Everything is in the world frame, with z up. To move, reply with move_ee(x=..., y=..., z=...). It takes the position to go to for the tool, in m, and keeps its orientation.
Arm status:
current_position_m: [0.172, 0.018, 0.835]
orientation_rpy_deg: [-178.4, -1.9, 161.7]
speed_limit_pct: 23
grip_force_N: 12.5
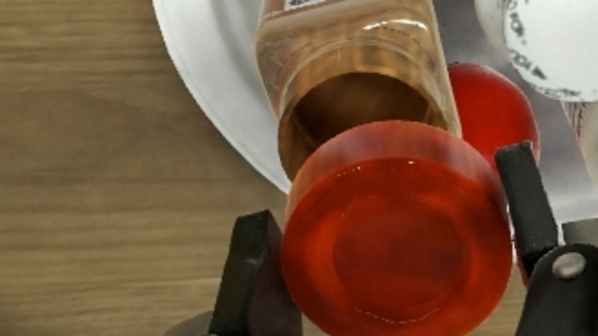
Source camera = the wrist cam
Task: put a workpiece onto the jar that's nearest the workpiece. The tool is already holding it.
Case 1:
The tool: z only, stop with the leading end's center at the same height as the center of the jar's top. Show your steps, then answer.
Now at [0.172, 0.018, 0.835]
Move by [0.000, 0.000, -0.022]
x: 0.172 + 0.000 = 0.172
y: 0.018 + 0.000 = 0.018
z: 0.835 - 0.022 = 0.813
Final answer: move_ee(x=0.172, y=0.018, z=0.813)
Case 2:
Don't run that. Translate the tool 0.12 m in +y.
move_ee(x=0.172, y=0.138, z=0.835)
